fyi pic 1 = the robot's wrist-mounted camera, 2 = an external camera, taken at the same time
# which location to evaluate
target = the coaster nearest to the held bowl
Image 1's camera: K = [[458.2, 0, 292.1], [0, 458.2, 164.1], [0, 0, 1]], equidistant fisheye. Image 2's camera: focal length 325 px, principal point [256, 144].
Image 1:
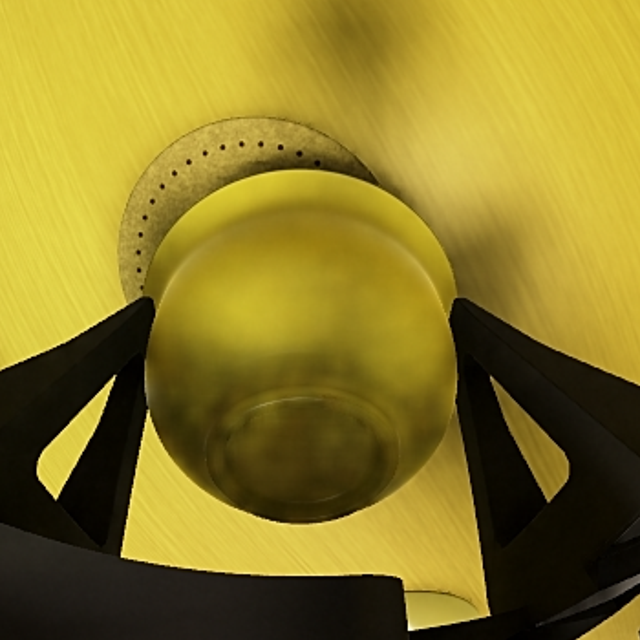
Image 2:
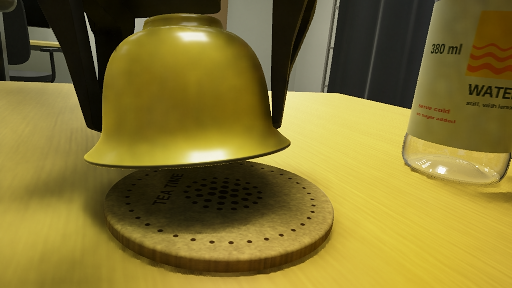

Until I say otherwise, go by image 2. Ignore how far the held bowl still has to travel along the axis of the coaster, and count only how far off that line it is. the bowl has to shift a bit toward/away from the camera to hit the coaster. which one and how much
toward, 16.6 mm
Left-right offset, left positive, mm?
14.6 mm
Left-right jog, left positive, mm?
-14.6 mm
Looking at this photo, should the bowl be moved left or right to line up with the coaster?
It should be moved right.
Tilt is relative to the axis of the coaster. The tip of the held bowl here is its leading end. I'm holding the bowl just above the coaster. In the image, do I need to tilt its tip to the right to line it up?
No
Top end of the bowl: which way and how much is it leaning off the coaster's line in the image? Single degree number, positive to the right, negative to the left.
-6.4°
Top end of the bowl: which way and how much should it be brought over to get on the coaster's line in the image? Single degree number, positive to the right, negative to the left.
6.4°
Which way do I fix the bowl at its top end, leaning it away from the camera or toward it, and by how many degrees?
Toward the camera, 7.8°
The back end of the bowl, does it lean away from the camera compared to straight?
Yes
